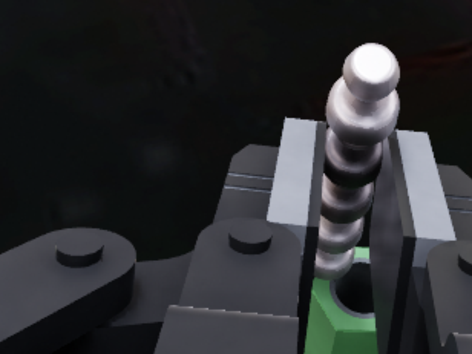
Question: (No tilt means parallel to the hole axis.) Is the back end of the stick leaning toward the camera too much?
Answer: Yes
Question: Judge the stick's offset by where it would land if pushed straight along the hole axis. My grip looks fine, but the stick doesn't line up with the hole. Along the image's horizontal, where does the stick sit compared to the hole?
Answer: To the left of it.
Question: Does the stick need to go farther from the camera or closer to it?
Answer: Closer to the camera, by 3 mm.
